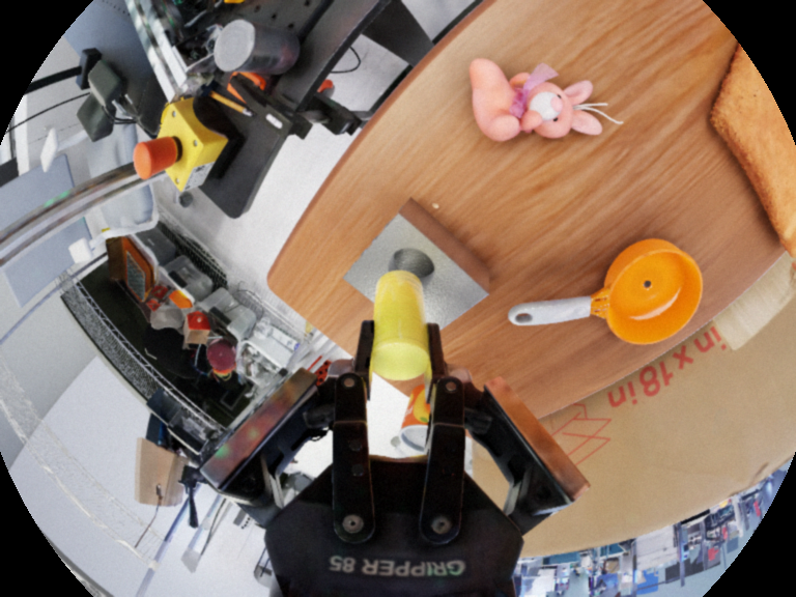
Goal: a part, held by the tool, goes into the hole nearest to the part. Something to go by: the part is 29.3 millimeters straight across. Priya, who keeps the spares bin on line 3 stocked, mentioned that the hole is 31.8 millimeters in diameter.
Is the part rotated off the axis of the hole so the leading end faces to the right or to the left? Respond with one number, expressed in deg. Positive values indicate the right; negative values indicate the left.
-14.7
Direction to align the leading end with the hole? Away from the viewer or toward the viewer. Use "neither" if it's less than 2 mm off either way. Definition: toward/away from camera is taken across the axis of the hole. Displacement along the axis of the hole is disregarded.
toward
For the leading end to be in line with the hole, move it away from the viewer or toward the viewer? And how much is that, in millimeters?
toward, 6.5 mm
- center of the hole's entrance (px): (411, 269)
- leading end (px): (399, 289)
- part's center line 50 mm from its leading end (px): (399, 348)
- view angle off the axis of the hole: 31.7 degrees
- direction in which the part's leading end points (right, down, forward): [0.00, -0.62, 0.78]
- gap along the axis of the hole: 16.8 mm
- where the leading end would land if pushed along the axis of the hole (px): (405, 275)
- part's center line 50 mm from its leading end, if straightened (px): (375, 342)
